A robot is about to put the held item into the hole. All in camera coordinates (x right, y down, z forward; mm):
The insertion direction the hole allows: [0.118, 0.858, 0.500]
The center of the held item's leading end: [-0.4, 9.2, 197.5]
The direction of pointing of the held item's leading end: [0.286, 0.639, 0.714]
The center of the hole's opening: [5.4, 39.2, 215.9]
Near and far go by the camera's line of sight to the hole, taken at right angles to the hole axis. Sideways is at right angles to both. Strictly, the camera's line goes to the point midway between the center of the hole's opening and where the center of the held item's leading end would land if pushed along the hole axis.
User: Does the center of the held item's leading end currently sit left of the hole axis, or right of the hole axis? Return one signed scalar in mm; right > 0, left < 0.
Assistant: -1.6

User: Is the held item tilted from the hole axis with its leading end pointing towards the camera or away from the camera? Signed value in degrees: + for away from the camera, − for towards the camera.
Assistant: +17

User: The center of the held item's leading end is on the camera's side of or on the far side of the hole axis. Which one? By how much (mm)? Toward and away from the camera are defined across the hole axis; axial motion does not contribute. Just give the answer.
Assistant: 0.6 mm to the camera's side

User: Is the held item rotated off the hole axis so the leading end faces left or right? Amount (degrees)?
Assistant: 11 degrees right
